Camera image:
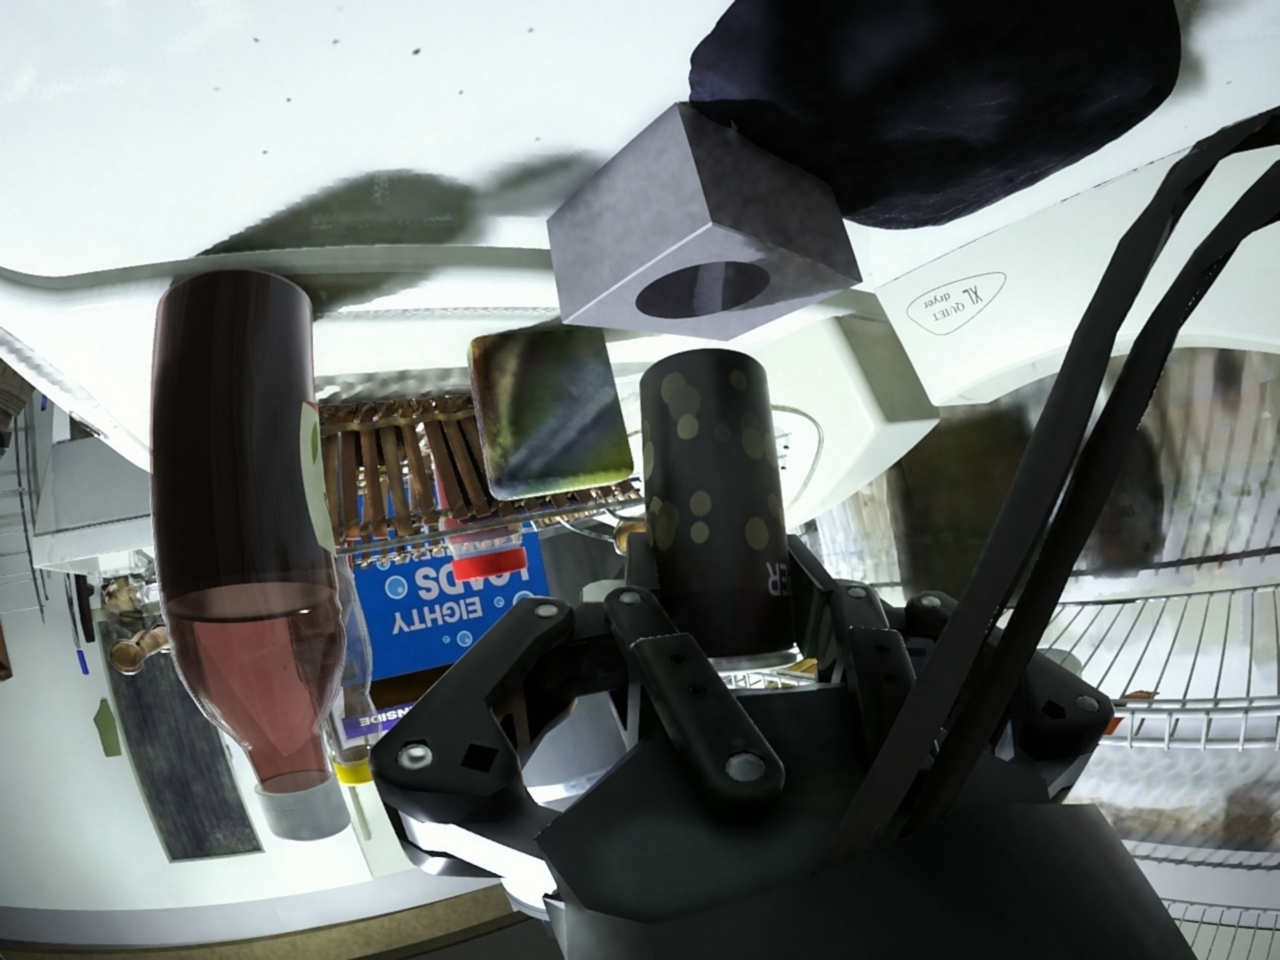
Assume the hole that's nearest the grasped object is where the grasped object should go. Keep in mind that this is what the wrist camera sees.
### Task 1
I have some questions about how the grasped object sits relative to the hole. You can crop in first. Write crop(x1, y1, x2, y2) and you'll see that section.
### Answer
crop(460, 60, 1160, 760)
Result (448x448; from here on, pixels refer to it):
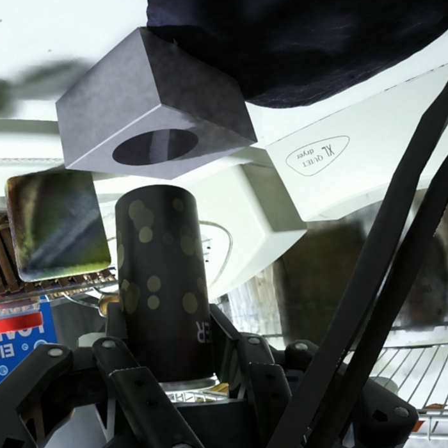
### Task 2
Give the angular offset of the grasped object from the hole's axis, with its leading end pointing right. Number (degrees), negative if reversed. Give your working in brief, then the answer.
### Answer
Leading end at x=154, y=202
50 mm back along its center line: x=165, y=301
If it were straight, that would be at x=175, y=301
The difference has a component of 8.5 px left
At about 2.12 px/mm, that's 8.5 / 2.12 = 4.0 mm
Its back end leans asin(4.0 / 50) = 5° that way, so its leading end points right
=> 5
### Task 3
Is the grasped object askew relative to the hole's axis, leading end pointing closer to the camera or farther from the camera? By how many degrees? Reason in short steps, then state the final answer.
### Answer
If it were straight, the grasped object would be seen about 77° from end-on
It's seen about 64° from end-on
Its back end leans 77 - 64 = 13° closer to the camera, so its leading end points farther from the camera
=> 13° farther
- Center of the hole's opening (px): x=155, y=148
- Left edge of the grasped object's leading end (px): x=115, y=207
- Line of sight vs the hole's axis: 68°
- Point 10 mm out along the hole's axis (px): x=159, y=166
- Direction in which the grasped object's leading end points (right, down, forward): [-0.06, -0.96, 0.28]
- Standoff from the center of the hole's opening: 27.7 mm
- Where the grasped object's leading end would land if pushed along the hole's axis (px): x=143, y=151
